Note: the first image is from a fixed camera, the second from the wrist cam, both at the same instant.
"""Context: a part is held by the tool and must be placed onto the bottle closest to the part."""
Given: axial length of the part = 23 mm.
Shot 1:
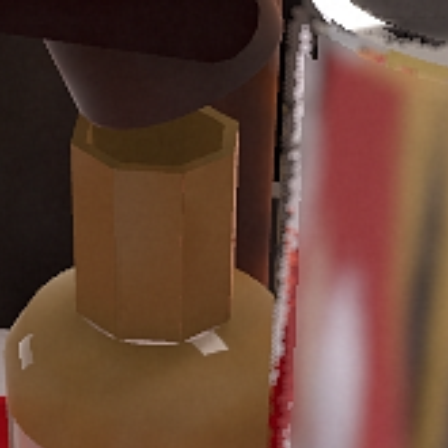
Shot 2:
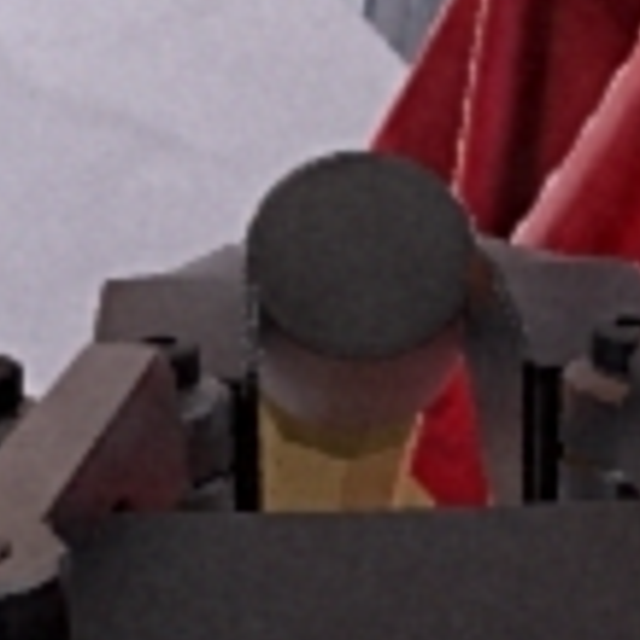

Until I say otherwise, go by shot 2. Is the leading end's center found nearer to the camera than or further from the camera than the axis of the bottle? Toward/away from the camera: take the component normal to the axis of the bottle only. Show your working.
Shot 2: leading end at (354, 335), bottle at (340, 397)
Shot 1: leading end at (183, 70), bottle at (154, 132)
Let g be the gap along the axis, d the offset away from shot 2's camera, and s the offset to the right in shot 2
s ≈ 0.0 mm
In shot 2 it looks 6.6 mm out along the axis: 0.67 g + 0.74 d = 6.6
In shot 1 it looks 2.8 mm across the axis (right is positive): 1.0 d + 0.09 s = 2.8
Solving: g = 6.8 mm, d = 2.8 mm
Answer: Further
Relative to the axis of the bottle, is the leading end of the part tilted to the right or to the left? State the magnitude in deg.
2 degrees right
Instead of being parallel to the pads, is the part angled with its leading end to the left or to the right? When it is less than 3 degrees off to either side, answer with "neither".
neither
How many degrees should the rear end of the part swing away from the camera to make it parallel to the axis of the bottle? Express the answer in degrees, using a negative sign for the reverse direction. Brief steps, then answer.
Leading end at (354, 335)
20 mm back along its center line: (360, 262)
If it were straight, that would be at (383, 195)
The difference has a component of 57.4 px nearer to the camera
At about 7.14 px/mm, that's 57.4 / 7.14 = 8.0 mm
Its rear end leans asin(8.0 / 20) = 24° that way, so its leading end points further from the camera
Answer: 24
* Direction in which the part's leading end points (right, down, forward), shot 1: [0.35, 0.72, 0.60]
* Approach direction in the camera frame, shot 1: [-0.06, 0.78, 0.62]
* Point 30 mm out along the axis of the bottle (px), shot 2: (384, 189)
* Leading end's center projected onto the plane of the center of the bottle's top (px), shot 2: (344, 378)
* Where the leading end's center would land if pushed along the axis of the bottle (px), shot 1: (183, 132)
